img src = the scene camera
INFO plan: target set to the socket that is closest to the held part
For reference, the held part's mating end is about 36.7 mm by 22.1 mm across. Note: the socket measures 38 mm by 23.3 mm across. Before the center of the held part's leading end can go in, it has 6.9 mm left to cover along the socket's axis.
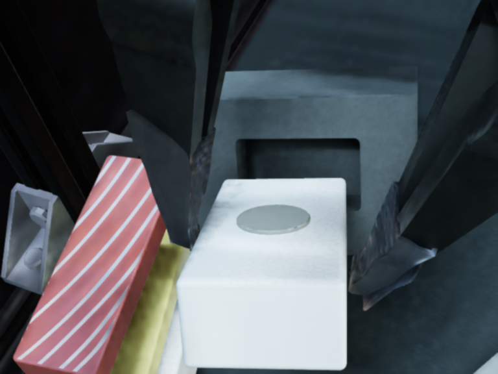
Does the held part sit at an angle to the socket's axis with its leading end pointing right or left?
Left
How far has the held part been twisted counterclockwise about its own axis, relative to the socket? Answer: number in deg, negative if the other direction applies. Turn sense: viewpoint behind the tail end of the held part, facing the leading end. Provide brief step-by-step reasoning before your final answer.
Across its leading end, its midline runs from (225, 212) to (346, 211)
Matched to the socket, that would run from (225, 212) to (346, 210)
So it's rolled about 1° clockwise
=> -1
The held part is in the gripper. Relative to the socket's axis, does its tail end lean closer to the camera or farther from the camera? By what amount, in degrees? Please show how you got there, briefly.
If it were straight, the held part would be seen about 25° from end-on
It's seen about 21° from end-on
Its tail end leans 25 - 21 = 4° closer to the camera, so its leading end points farther from the camera
=> 4° closer
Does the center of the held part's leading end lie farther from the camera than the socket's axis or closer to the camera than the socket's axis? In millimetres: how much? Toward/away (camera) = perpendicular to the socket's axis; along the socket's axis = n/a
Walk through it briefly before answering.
Leading end at (285, 211), socket at (298, 175)
Gap along the axis ≈ 6.9 mm
Pushed straight in, it lands at (288, 203)
Its miss has a component of 29.7 px farther from the camera
Scale that way ≈ 2.99 px/mm
Offset = 29.7 / 2.99 = 9.9 mm
=> 9.9 mm farther
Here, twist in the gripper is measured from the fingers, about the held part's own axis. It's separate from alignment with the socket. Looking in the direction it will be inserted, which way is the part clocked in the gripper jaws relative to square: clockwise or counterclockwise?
Counterclockwise
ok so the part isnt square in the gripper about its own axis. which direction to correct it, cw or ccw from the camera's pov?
cw
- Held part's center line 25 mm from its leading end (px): (278, 244)
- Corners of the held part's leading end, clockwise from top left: (223, 178), (345, 176), (346, 245), (227, 245)
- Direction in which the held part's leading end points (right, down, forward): [0.12, -0.33, 0.94]
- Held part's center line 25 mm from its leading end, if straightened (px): (271, 247)
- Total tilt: 5°
